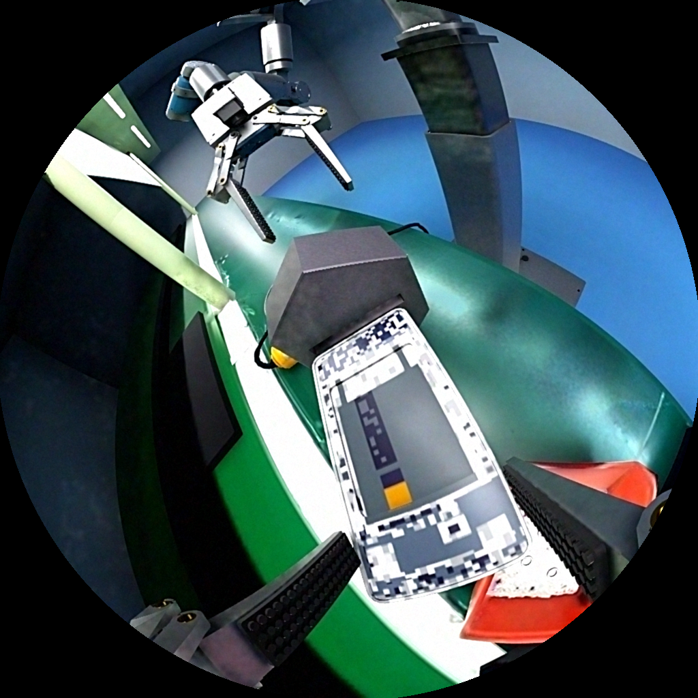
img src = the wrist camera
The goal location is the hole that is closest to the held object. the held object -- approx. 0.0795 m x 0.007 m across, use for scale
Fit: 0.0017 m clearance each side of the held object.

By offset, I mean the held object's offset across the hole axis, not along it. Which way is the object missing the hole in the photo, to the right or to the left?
It's missing it to the left.
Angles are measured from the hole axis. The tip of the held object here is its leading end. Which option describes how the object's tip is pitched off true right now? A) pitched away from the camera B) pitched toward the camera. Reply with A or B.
A
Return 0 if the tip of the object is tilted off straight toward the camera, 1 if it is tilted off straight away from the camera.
1
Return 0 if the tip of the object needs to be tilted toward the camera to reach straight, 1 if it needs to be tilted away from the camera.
0
